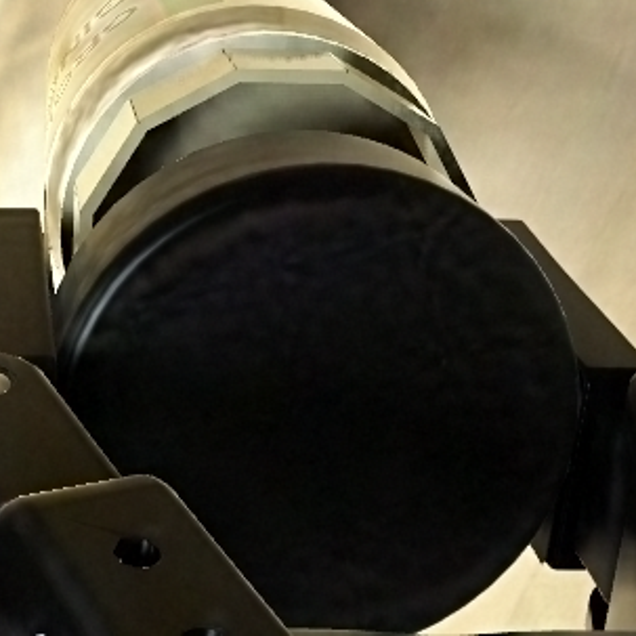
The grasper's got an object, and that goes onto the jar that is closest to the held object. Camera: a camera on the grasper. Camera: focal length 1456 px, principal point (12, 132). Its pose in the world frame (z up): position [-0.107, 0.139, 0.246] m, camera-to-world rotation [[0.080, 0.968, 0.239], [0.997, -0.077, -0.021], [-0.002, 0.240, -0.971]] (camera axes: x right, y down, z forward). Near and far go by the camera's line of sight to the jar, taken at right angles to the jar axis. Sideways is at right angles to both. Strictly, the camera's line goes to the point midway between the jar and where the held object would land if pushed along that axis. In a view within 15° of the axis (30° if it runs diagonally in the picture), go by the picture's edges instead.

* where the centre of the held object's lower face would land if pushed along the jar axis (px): (270, 336)
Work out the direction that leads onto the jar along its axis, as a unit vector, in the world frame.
[0.00, 0.00, -1.00]
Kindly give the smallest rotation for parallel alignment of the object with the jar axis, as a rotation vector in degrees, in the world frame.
[2, 1, 0]
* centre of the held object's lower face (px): (283, 363)
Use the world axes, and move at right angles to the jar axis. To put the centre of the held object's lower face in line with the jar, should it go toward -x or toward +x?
-x
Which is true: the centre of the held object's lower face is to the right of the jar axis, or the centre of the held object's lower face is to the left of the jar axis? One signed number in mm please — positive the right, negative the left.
-4
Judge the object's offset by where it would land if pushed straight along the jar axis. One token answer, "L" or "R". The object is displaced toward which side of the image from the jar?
L
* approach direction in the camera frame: [0.00, -0.24, 0.97]
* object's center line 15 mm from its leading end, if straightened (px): (312, 429)
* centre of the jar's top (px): (278, 267)
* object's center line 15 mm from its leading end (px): (317, 426)
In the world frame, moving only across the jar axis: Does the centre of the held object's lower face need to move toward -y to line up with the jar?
no
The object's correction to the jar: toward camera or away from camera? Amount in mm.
Toward camera, 7 mm.
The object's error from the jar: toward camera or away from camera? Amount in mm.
Away from camera, 7 mm.
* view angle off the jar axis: 22 deg
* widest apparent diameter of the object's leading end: 489 px
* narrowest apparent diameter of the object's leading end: 449 px
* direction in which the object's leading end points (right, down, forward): [-0.03, -0.22, 0.97]
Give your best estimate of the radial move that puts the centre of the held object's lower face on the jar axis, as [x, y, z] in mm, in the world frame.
[-7.6, 1.0, 0.0]
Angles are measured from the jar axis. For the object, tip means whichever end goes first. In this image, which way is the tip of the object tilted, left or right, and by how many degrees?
Left, 2 degrees
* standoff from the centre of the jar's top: 7 mm
